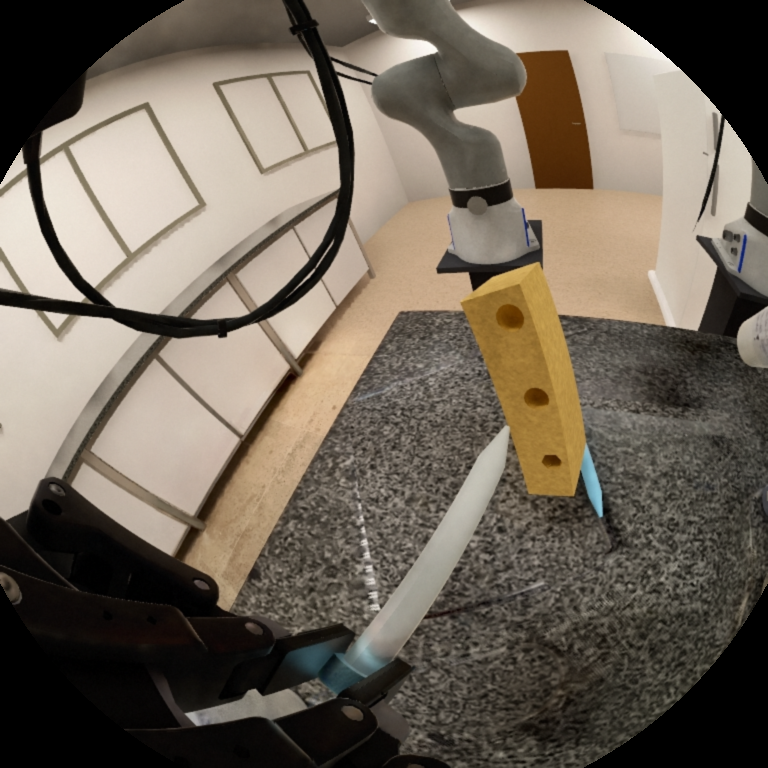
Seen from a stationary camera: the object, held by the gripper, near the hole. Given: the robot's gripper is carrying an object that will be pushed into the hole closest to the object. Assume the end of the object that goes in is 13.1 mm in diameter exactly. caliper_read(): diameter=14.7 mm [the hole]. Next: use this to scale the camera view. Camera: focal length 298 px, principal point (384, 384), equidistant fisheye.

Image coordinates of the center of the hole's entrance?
(536, 399)

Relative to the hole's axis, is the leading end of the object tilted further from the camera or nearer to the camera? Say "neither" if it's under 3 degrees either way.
nearer

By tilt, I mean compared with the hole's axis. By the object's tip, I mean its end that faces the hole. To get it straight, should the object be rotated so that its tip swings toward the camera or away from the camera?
Away from the camera

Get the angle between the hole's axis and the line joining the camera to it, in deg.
37 degrees

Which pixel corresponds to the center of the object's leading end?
(507, 427)

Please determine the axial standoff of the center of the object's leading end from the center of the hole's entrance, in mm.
29 mm

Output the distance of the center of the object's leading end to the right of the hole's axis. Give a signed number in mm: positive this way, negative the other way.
-8

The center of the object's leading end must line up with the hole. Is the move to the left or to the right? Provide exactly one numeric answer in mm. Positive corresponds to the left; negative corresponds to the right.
-8

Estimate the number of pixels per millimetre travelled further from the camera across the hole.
1.4

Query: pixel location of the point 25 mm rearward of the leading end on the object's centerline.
(489, 466)

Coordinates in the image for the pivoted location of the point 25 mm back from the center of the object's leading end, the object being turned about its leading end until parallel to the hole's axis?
(488, 462)

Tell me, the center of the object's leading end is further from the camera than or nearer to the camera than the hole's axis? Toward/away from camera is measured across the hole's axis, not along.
further

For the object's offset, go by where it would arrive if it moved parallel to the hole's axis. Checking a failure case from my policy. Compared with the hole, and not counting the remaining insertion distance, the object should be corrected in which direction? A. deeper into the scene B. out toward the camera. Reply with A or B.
B

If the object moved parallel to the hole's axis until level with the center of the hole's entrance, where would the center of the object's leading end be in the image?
(523, 394)

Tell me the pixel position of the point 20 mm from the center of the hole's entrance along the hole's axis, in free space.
(527, 421)

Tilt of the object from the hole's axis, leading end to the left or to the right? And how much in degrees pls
left, 2 degrees

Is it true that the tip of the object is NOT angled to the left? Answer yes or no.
no

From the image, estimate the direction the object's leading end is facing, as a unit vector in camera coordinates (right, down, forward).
[0.56, -0.61, 0.56]
